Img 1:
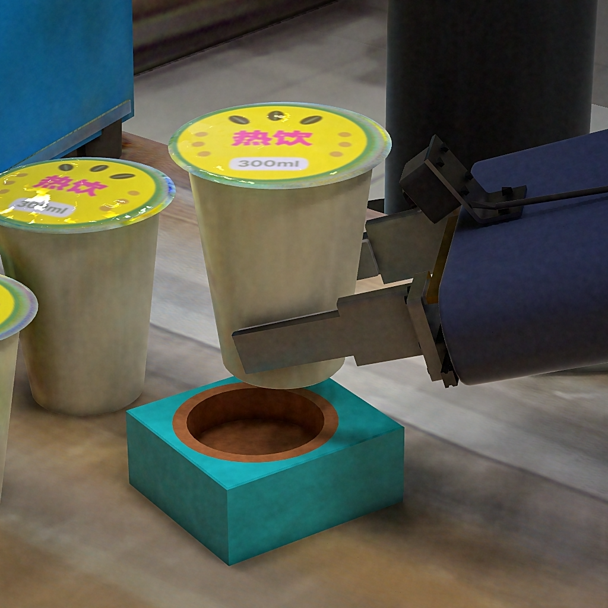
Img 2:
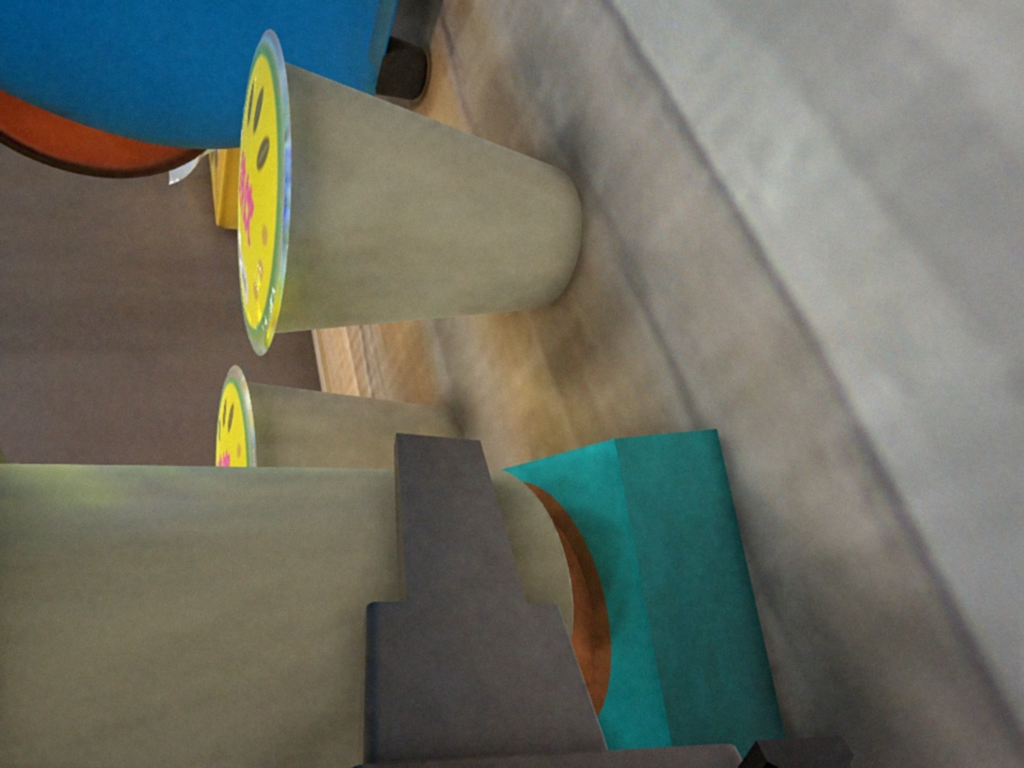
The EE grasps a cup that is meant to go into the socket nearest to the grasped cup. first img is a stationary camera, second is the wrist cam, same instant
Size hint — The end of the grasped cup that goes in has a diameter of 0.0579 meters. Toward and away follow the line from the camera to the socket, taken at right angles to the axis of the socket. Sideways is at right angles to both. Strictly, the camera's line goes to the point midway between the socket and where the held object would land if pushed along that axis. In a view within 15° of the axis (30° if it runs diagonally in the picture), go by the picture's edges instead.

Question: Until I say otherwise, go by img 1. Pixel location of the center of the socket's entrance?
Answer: (255, 420)
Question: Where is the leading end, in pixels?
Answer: (283, 360)
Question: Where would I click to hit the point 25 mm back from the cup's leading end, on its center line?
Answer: (283, 310)
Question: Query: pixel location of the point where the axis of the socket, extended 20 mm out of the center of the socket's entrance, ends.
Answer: (254, 380)
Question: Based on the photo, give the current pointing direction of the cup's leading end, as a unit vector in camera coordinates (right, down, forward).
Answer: [0.01, 0.89, 0.46]
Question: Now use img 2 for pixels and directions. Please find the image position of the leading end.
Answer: (514, 575)
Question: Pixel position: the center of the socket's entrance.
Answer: (530, 603)
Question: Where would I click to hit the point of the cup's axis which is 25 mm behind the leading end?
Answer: (423, 597)
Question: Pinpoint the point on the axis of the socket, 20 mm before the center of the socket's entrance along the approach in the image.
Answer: (471, 619)
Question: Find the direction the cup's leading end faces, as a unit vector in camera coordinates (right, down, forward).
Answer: [0.86, -0.05, 0.51]
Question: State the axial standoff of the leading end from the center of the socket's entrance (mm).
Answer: 17
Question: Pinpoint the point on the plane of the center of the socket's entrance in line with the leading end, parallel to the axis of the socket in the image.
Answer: (568, 563)
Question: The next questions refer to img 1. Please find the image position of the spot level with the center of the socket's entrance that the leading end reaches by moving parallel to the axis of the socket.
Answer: (284, 395)
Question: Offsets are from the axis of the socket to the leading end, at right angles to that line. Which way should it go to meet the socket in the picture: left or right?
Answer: Left
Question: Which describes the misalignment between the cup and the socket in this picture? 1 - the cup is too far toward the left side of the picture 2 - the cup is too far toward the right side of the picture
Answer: 2
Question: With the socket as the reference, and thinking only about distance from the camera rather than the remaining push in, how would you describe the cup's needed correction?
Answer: Closer to the camera
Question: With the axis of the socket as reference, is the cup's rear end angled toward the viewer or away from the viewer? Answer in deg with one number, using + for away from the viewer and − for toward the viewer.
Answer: -1
